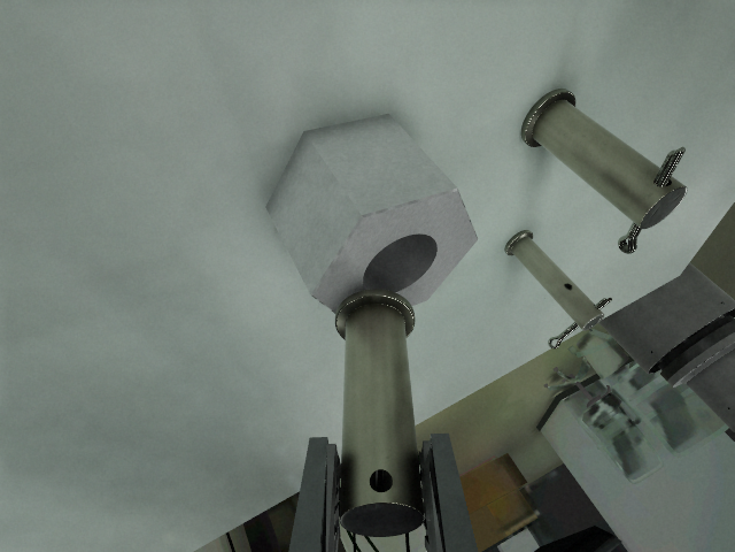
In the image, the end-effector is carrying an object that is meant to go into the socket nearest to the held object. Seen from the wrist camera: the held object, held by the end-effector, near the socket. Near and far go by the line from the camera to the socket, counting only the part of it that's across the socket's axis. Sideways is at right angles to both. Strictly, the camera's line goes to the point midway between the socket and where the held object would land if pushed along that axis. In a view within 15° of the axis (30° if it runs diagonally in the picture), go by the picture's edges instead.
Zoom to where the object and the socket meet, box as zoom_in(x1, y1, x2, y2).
zoom_in(160, 132, 580, 552)
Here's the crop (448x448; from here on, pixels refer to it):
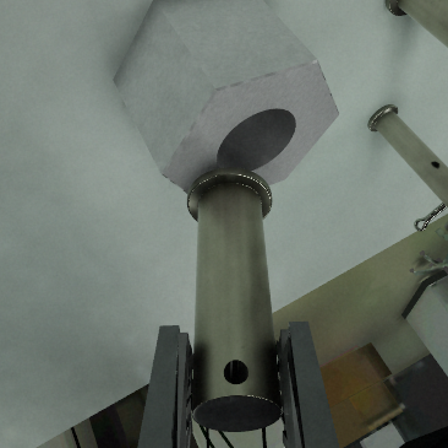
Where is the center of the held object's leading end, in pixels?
(229, 197)
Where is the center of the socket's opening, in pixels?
(257, 142)
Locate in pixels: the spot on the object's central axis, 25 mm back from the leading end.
(231, 262)
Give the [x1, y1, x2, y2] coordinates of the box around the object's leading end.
[187, 166, 271, 224]
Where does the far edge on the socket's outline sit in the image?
(267, 162)
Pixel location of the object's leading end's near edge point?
(214, 168)
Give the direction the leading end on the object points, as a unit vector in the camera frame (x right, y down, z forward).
[-0.01, -0.66, 0.76]
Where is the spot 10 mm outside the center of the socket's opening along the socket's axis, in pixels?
(273, 166)
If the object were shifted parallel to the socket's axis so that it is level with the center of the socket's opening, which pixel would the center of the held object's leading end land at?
(219, 180)
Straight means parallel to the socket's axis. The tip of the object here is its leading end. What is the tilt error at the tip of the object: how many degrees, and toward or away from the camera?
20° away from the camera
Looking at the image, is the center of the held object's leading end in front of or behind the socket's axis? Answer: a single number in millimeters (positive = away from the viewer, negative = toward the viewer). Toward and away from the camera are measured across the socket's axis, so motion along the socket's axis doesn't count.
6.5
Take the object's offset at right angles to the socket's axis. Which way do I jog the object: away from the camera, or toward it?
toward
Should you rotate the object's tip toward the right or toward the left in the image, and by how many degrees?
Toward the left, 19°
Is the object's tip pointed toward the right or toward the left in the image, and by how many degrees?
Toward the right, 19°
